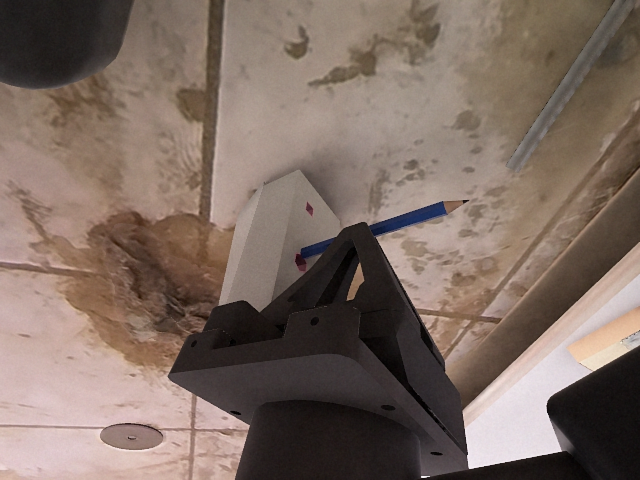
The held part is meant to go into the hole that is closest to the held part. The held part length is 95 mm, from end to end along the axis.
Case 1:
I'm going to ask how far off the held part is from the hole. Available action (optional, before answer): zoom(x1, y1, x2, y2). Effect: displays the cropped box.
zoom(280, 200, 380, 300)
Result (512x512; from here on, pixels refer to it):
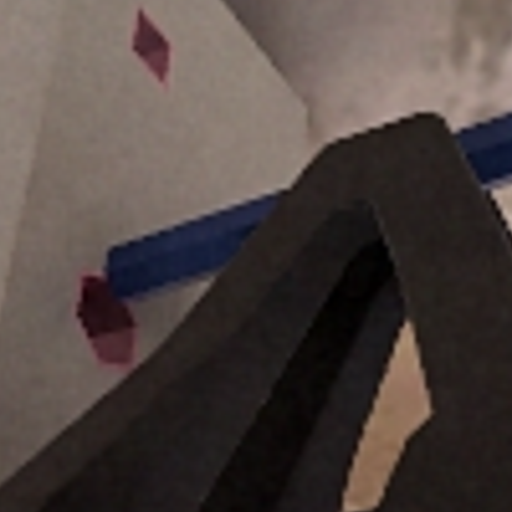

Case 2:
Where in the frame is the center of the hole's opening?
x=107, y=320

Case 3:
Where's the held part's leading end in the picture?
x=121, y=275

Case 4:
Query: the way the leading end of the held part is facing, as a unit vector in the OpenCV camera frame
[-0.84, 0.28, 0.46]

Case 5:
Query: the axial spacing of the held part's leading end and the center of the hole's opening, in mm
1.8 mm

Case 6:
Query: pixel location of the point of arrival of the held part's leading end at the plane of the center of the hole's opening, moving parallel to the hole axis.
x=108, y=279

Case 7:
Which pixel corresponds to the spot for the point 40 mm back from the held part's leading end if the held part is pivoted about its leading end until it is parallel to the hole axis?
x=429, y=175

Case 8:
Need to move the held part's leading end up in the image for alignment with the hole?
no

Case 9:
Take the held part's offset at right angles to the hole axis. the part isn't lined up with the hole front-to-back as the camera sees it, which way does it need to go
forward, toward the camera

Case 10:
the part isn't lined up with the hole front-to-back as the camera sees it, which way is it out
back, away from the camera
